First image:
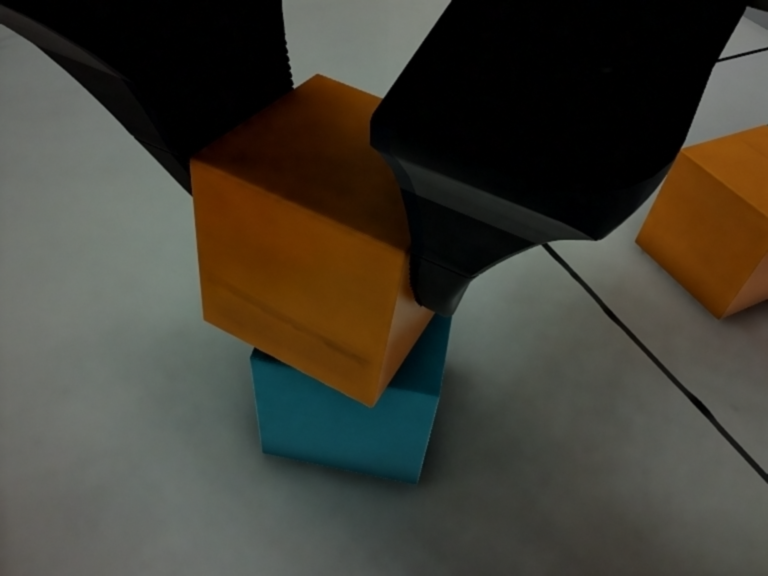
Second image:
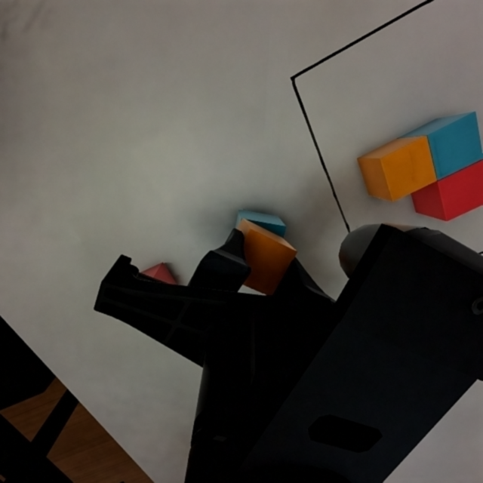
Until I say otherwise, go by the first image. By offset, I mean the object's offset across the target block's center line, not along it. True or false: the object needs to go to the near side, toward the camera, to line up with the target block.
False

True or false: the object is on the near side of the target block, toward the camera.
True

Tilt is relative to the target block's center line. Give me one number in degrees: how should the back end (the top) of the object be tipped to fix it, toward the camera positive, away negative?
+3°

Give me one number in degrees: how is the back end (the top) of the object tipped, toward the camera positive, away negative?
-3°

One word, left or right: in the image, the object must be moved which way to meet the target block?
right

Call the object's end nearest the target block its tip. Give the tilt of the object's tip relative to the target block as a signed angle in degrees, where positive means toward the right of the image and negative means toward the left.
-4°

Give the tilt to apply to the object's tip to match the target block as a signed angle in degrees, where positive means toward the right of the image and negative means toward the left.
+4°

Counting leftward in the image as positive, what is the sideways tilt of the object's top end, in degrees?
-4°

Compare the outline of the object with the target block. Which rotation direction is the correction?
Counterclockwise
